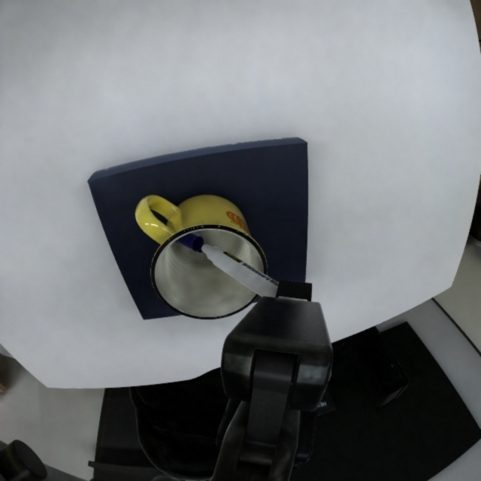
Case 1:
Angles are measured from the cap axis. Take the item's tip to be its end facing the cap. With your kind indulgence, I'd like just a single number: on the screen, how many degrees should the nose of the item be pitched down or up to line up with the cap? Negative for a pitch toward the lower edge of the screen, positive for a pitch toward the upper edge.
-6°
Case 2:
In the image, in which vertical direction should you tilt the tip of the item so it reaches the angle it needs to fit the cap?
Down
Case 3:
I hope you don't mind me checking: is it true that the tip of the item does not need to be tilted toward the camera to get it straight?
No
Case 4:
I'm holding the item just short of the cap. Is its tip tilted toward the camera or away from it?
Away from the camera.
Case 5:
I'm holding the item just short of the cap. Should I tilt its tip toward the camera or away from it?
Toward the camera.
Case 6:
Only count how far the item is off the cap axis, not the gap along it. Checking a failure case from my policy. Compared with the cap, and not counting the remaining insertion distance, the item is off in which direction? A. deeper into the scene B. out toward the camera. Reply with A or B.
B
